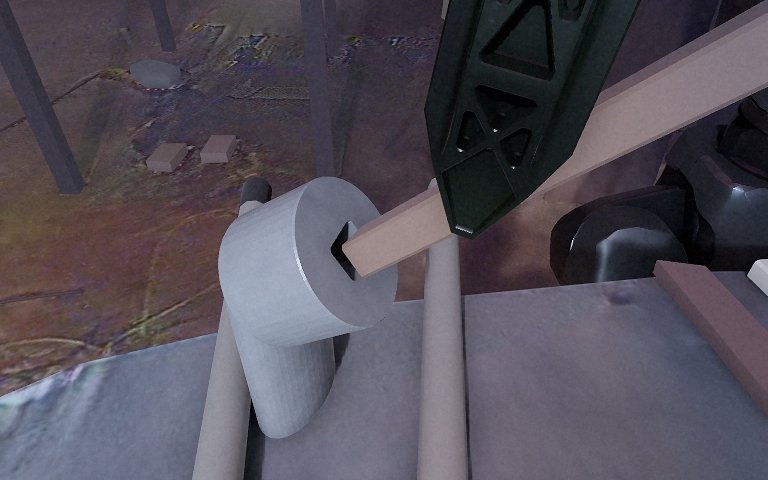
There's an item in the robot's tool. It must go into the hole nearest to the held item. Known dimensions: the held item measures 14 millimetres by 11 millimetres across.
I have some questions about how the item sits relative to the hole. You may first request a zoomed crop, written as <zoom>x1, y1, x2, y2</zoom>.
<zoom>270, 150, 450, 330</zoom>
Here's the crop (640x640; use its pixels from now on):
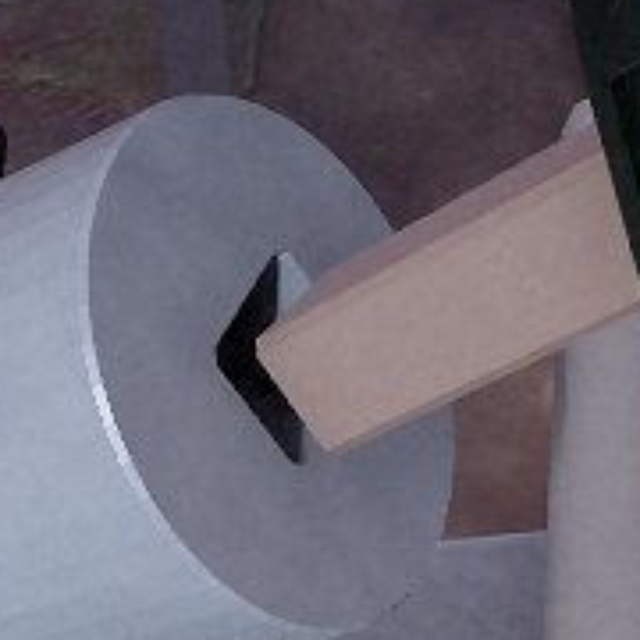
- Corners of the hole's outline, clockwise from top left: (280,241), (363,354), (300,474), (209,356)
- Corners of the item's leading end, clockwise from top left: (249,346), (331,267), (406,375), (331,461)
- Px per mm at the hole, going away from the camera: 7.5
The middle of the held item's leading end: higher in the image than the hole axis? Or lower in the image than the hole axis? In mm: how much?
Lower, 1.6 mm
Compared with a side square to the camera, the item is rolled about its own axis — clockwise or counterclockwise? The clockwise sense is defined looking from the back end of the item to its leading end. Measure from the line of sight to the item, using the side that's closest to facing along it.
Counterclockwise
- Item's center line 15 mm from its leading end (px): (471,288)
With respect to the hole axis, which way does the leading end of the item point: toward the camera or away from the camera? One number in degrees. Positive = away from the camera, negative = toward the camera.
3
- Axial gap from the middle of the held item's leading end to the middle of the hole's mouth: 2.9 mm
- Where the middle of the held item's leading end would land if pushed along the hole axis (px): (303,371)
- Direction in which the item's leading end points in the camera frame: [-0.72, 0.37, 0.59]
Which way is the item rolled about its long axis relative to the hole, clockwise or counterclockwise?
Clockwise
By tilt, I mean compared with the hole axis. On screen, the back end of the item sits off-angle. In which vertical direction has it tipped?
Up
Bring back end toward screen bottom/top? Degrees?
Toward screen bottom, 6°
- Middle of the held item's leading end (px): (331,361)
